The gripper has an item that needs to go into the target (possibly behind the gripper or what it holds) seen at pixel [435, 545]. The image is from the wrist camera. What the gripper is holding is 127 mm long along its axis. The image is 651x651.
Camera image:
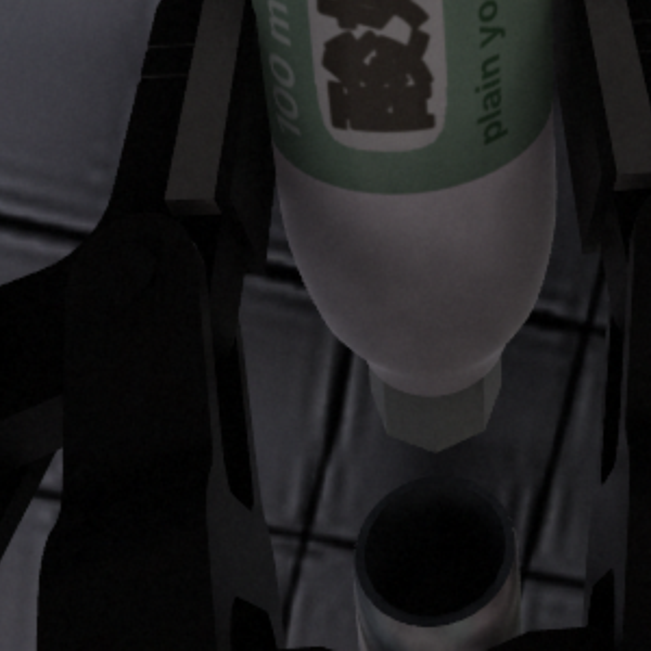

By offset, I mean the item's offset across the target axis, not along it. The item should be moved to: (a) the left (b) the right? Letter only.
a
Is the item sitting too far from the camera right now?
Yes
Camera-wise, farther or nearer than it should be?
Farther
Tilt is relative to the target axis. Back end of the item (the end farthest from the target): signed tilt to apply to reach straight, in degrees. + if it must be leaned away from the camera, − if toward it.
12°
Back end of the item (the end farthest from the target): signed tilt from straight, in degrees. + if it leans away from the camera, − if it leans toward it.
-12°
